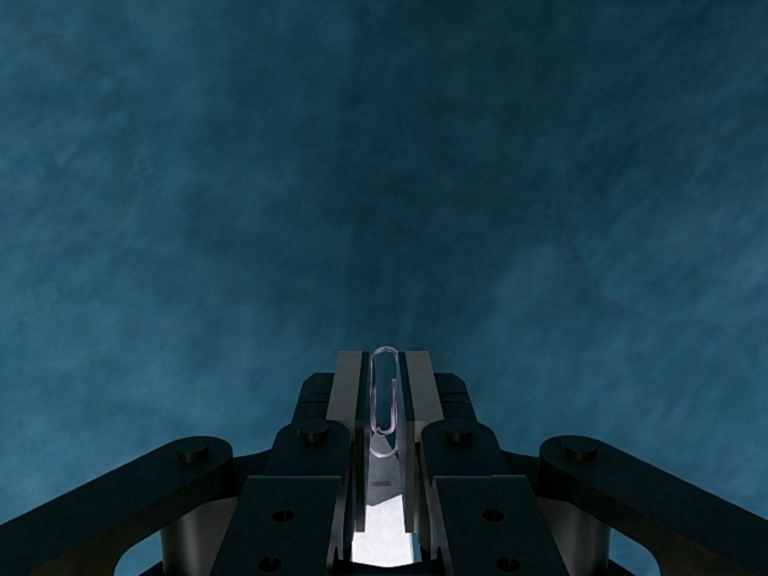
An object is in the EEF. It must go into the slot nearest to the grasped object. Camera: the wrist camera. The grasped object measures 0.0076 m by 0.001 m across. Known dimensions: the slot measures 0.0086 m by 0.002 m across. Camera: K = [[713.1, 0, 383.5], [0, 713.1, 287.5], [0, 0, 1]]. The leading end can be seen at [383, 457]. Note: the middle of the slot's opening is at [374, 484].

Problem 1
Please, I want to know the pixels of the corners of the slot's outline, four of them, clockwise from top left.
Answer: [356, 482], [393, 480], [392, 485], [355, 487]
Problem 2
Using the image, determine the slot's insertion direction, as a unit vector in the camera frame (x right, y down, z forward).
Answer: [0.09, 0.93, 0.36]
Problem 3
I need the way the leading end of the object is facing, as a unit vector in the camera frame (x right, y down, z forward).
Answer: [0.00, 0.93, 0.37]
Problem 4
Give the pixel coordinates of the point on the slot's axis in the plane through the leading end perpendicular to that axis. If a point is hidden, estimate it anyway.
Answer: [372, 470]
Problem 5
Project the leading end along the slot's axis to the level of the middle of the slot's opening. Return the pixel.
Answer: [385, 470]
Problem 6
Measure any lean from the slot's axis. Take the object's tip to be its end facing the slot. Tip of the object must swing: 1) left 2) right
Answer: 2
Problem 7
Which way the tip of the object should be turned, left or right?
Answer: It should be turned to the right.
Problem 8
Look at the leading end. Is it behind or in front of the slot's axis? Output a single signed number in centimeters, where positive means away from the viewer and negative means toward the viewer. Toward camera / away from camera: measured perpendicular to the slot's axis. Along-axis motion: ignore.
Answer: 0.46
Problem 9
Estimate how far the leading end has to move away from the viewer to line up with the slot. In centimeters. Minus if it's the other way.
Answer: -0.46
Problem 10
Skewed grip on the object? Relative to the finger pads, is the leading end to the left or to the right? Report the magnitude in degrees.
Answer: 0°
